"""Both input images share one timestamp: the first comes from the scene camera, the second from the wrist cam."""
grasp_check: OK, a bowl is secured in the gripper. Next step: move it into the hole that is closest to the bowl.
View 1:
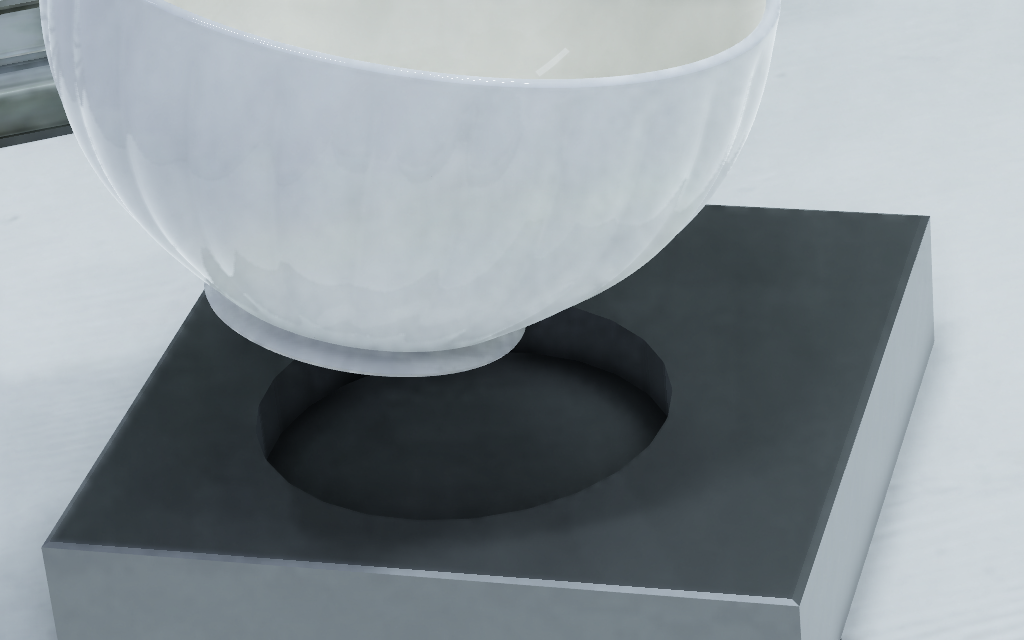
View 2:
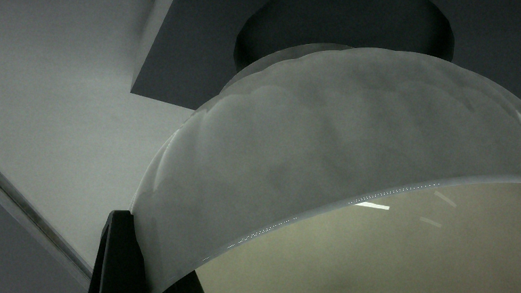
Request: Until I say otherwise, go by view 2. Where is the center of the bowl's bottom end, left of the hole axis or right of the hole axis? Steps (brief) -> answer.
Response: Leading end at (298, 105), hole at (341, 60)
Gap along the axis ≈ 20.7 mm
Pushed straight in, it lands at (298, 53)
Its miss has a component of 43.4 px left
Scale that way ≈ 3.07 px/mm
Offset = 43.4 / 3.07 = 14.1 mm
Answer: left
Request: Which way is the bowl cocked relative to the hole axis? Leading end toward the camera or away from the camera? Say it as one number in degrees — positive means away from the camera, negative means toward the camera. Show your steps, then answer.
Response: If it were straight, the bowl would be seen about 55° from end-on
It's seen about 54° from end-on
Its back end leans 55 - 54 = 1° toward the camera, so its leading end points away from the camera
Answer: +1
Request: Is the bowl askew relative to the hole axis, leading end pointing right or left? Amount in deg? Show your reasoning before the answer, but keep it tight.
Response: Leading end at (298, 105)
50 mm back along its center line: (344, 251)
If it were straight, that would be at (298, 259)
The difference has a component of 46.1 px right
At about 3.79 px/mm, that's 46.1 / 3.79 = 12.2 mm
Its back end leans asin(12.2 / 50) = 14° that way, so its leading end points left
Answer: 14° left
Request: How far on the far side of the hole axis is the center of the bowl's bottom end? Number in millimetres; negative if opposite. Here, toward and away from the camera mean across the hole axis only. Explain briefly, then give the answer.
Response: View 2: leading end at (298, 105), hole at (341, 60)
View 1: leading end at (365, 305), hole at (463, 404)
Let g be the gap along the axis, d the offset away from view 2's camera, and s the offset to the right in view 2
s ≈ -14.1 mm
In view 2 it looks 13.0 mm out along the axis: 0.78 g + 0.63 d + 0.03 s = 13.0
In view 1 it looks 18.4 mm out along the axis: 0.85 g - 0.51 d + 0.1 s = 18.4
Solving: g = 20.7 mm, d = -4.3 mm
Answer: -4.3
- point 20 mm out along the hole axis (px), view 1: (452, 303)
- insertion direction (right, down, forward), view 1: [0.08, 0.86, 0.51]
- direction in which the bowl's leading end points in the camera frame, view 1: [-0.14, 0.90, 0.42]
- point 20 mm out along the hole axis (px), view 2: (344, 110)
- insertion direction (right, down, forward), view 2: [0.03, -0.86, 0.52]
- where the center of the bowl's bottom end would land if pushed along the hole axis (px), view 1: (377, 409)
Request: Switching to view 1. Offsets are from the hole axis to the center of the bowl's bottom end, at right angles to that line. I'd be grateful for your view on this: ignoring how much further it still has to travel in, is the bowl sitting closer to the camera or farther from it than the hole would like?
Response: farther
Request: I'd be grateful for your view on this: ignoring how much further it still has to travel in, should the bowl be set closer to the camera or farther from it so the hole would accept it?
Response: closer
